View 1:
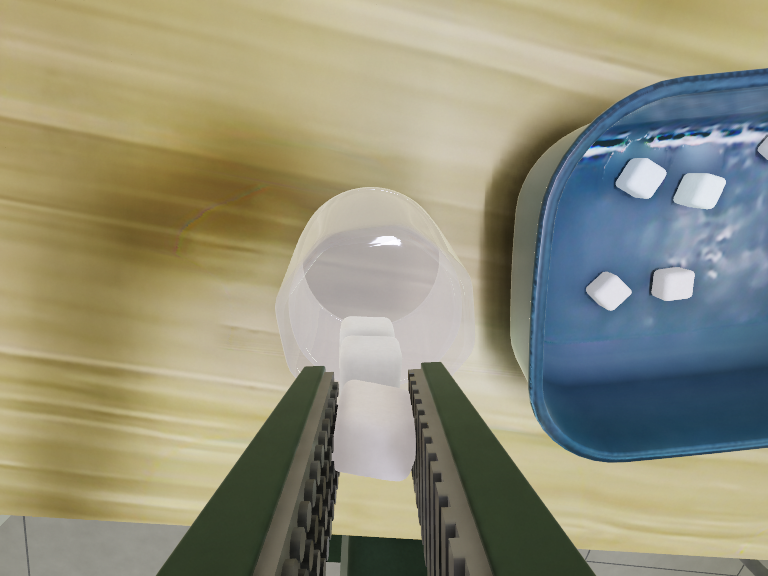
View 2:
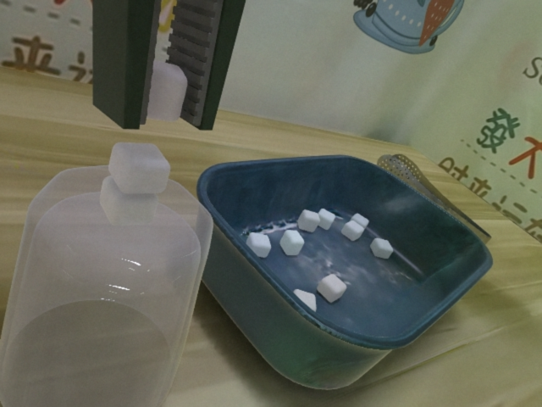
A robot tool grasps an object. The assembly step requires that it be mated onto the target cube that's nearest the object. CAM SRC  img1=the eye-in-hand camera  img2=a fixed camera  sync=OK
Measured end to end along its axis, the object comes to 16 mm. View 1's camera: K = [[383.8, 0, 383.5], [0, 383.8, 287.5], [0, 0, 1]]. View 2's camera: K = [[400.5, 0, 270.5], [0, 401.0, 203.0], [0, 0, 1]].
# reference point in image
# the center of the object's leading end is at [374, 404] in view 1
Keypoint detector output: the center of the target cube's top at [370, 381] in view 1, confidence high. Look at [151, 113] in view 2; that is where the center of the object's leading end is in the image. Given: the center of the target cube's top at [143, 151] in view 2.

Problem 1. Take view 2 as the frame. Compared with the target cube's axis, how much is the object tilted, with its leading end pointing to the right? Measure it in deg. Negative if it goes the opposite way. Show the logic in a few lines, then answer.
Leading end at [151, 113]
10 mm back along its center line: [157, 84]
If it were straight, that would be at [158, 85]
The difference has a component of 1.2 px to the left
At about 3.35 px/mm, that's 1.2 / 3.35 = 0.4 mm
Its tail end leans asin(0.4 / 10) = 2° that way, so its leading end points to the right
=> 2
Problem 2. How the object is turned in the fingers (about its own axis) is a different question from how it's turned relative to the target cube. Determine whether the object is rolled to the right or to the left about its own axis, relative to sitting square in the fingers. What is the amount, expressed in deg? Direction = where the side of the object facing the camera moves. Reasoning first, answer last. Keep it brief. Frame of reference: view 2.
Across its leading end, its midline runs from [126, 110] to [174, 117]
Square in the fingers, that would run from [128, 112] to [172, 114]
So it's rolled about 15° to the left
=> Left, 15°
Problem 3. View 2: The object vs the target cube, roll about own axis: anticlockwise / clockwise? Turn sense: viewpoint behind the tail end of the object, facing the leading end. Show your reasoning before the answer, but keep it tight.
Across its leading end, its midline runs from [126, 110] to [174, 117]
Matched to the target cube, that would run from [127, 111] to [173, 115]
So it's rolled about 10° clockwise
=> Clockwise
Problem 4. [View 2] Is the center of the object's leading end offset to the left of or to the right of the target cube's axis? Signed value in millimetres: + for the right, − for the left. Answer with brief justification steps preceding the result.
Leading end at [151, 113], target cube at [143, 151]
Gap along the axis ≈ 13.2 mm
Pushed straight on, it lands at [142, 148]
Its miss has a component of 1.5 px to the left
Scale that way ≈ 3.09 px/mm
Offset = 1.5 / 3.09 = 0.5 mm
=> -0.5
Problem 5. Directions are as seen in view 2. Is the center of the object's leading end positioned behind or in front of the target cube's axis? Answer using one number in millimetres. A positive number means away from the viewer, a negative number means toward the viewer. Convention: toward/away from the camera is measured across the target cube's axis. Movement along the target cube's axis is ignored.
2.2
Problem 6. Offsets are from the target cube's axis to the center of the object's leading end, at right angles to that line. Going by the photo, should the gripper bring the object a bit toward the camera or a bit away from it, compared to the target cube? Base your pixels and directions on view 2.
A bit toward the camera, 2.2 mm.
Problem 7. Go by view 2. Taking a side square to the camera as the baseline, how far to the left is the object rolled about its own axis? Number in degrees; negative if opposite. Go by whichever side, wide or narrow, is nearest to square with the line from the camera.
-15
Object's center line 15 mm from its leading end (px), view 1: [375, 450]
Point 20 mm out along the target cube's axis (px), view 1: [372, 433]
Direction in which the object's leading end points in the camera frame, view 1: [-0.03, -0.27, 0.96]
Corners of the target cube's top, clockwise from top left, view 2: [114, 139], [155, 141], [172, 164], [129, 163]
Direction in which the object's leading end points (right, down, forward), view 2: [-0.33, 0.81, 0.48]
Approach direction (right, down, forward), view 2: [-0.37, 0.80, 0.47]
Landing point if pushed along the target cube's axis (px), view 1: [373, 374]
